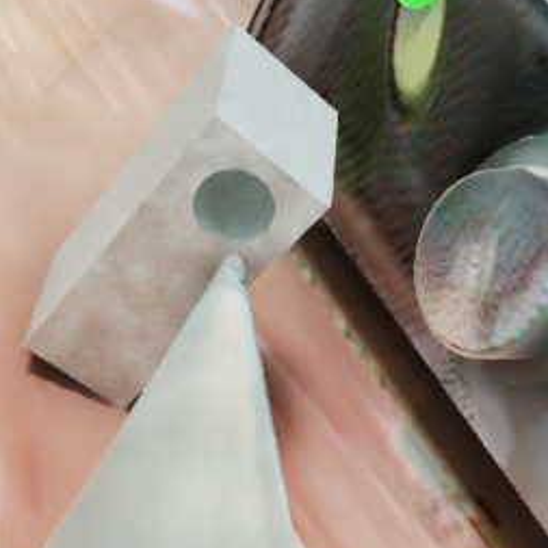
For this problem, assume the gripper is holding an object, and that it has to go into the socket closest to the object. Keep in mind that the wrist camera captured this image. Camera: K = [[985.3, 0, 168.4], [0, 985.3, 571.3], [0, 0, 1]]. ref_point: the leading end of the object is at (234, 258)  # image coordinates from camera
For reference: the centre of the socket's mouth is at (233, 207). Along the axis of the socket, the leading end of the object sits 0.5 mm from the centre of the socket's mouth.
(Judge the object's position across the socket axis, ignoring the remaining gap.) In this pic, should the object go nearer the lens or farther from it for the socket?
Nearer
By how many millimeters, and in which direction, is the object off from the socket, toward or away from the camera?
11.0 mm away from the camera
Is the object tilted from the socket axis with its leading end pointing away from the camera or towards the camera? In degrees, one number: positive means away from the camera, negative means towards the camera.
0
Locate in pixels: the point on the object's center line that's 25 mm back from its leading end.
(219, 335)
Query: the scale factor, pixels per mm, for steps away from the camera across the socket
4.6
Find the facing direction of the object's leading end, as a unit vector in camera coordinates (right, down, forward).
[0.15, -0.78, 0.60]
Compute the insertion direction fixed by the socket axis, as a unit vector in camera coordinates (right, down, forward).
[0.14, -0.78, 0.61]
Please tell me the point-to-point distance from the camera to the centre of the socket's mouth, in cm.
20.7 cm
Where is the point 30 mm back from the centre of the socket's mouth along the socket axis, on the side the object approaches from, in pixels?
(217, 301)
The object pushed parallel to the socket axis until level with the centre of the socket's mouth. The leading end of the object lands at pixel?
(234, 256)
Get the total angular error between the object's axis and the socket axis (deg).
1
